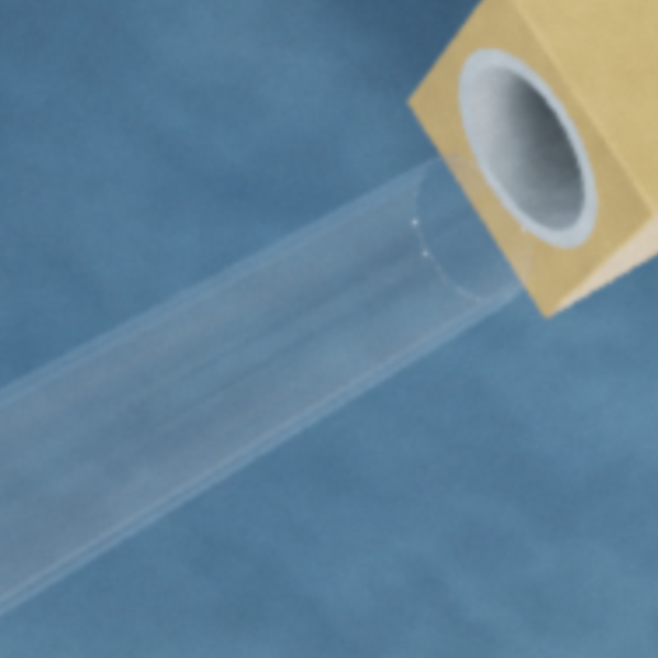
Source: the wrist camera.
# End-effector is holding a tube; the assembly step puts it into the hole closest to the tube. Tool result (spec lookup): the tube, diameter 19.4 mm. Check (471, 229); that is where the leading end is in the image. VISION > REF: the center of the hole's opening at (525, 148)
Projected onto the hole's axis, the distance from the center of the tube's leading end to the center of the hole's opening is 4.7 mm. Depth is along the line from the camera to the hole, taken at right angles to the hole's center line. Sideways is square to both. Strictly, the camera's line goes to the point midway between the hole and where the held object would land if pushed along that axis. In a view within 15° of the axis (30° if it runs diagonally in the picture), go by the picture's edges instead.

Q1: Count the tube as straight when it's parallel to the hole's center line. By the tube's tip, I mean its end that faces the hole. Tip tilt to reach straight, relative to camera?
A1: 13.8° toward the camera.
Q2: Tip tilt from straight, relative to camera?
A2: 13.8° away from the camera.
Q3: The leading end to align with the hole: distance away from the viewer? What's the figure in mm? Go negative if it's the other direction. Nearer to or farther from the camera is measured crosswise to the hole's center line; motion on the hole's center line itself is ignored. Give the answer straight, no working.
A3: -13.1
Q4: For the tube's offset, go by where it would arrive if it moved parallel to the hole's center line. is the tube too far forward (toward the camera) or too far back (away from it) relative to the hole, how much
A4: too far back, 13.1 mm
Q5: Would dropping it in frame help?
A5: No
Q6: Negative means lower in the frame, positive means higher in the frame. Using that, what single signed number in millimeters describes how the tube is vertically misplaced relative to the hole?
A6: -5.3 mm
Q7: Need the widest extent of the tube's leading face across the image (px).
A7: 162 px
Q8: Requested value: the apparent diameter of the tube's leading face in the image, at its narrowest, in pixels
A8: 103 px
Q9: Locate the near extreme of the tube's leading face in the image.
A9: (518, 204)
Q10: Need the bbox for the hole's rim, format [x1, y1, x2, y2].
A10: [470, 66, 584, 230]
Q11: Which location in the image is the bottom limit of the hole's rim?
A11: (569, 228)
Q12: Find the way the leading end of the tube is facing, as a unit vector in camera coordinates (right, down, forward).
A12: [0.69, -0.28, 0.66]
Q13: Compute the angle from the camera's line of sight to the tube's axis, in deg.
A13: 50.0 degrees
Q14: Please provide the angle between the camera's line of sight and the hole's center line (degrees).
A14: 61.7 degrees
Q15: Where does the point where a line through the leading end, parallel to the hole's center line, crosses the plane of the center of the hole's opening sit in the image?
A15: (502, 212)
